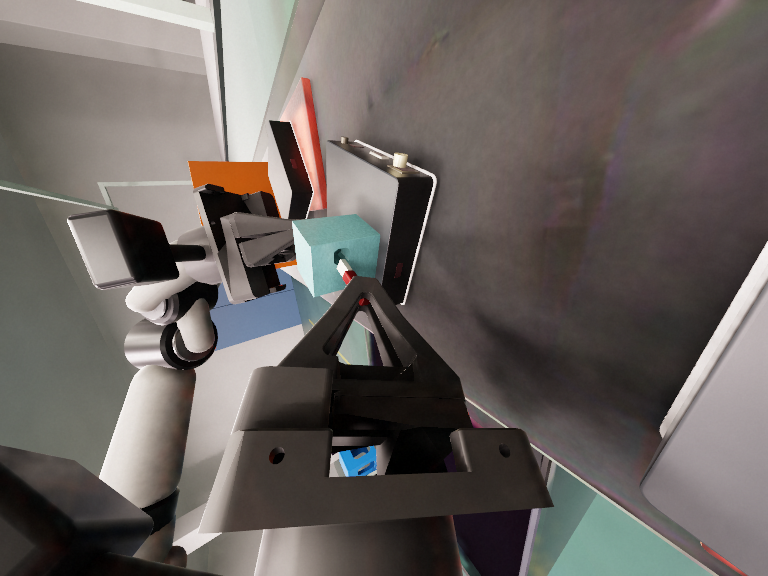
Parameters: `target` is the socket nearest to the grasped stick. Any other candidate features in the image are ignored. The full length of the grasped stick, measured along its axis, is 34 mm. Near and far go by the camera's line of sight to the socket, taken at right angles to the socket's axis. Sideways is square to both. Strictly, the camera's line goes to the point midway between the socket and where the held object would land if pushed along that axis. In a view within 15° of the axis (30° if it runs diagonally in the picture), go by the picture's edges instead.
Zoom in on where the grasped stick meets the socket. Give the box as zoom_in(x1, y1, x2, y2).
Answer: zoom_in(290, 210, 390, 310)
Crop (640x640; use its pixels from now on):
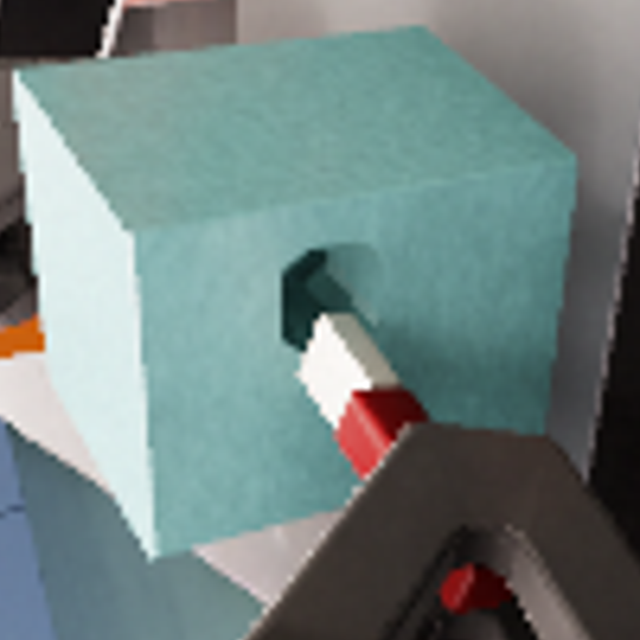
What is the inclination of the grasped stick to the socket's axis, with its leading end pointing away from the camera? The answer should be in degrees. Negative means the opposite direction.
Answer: -9.5
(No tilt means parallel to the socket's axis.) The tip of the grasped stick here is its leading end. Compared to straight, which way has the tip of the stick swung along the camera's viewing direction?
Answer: Toward the camera
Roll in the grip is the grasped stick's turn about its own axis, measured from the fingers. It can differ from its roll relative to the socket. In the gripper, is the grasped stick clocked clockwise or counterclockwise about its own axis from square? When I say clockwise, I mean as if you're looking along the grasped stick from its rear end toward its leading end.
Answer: Clockwise
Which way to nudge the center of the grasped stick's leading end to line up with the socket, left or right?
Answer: Right
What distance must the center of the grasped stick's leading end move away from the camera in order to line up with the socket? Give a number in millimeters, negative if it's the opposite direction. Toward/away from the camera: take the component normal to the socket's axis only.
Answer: -2.9
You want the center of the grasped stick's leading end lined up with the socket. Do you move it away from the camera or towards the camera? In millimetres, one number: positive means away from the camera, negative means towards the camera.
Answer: -2.9
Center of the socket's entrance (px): (332,298)
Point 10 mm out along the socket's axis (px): (375,350)
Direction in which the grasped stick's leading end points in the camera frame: [-0.53, -0.69, 0.49]
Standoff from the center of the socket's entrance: 1.2 mm
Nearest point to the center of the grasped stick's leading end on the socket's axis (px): (337,304)
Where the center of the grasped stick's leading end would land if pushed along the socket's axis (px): (319,337)
